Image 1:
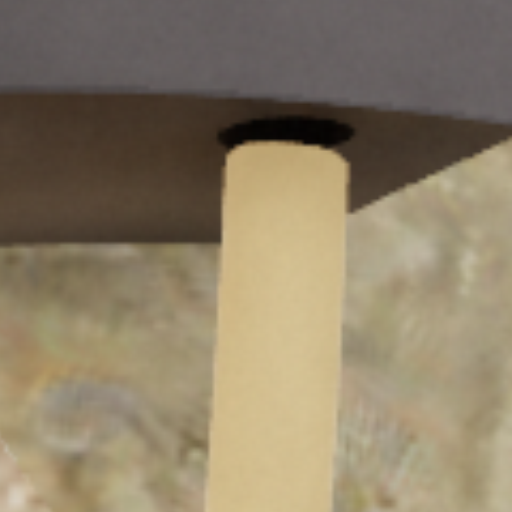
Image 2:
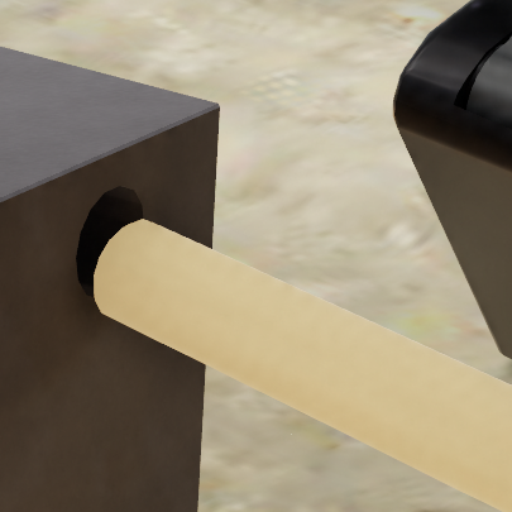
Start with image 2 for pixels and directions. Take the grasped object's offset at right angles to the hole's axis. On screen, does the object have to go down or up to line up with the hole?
Up
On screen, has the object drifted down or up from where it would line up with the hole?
Down
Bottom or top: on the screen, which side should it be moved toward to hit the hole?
top
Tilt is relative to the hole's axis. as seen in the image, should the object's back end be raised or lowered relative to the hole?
it should be raised.
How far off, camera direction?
3 mm too far from the camera.
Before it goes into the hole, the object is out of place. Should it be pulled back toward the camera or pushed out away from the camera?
Pulled back
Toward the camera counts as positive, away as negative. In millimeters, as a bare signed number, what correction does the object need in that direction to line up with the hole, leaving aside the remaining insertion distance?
3
